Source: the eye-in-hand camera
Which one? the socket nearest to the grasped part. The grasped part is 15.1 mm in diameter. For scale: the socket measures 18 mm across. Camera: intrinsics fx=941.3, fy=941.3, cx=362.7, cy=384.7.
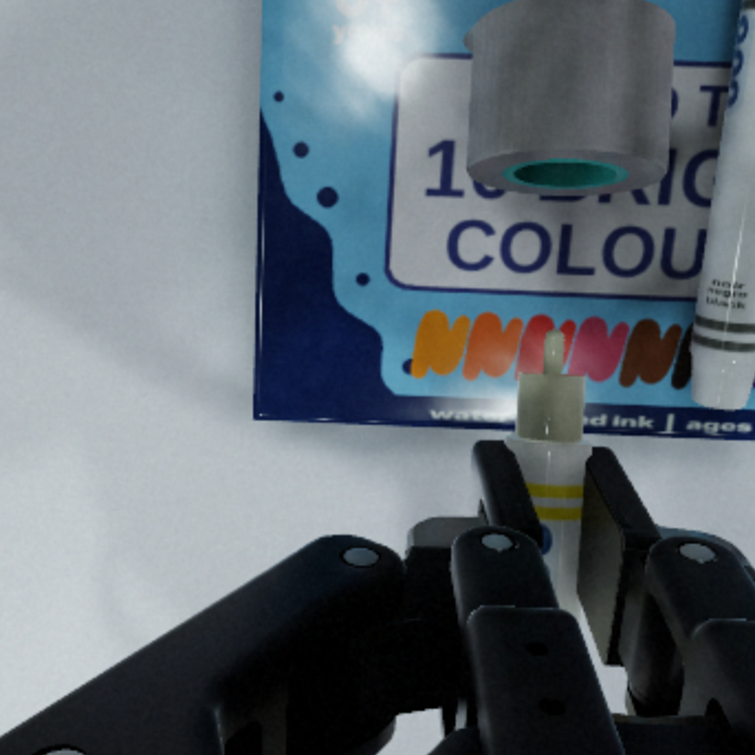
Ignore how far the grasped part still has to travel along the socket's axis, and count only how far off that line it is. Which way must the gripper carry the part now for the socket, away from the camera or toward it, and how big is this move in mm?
Away from the camera, 3.3 mm.
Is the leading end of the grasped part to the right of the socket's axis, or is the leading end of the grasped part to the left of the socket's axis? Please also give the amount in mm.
Left, 0.2 mm
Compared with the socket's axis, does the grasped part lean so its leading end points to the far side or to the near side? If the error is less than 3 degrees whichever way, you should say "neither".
Near side
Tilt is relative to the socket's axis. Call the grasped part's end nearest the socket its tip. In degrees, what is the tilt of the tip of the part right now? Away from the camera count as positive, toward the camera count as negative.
-4.1°
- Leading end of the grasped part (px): (555, 329)
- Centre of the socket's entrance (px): (564, 174)
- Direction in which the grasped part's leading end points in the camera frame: [0.05, -1.00, -0.06]
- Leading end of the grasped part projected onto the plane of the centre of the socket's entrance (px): (563, 170)
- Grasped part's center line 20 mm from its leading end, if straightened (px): (549, 444)
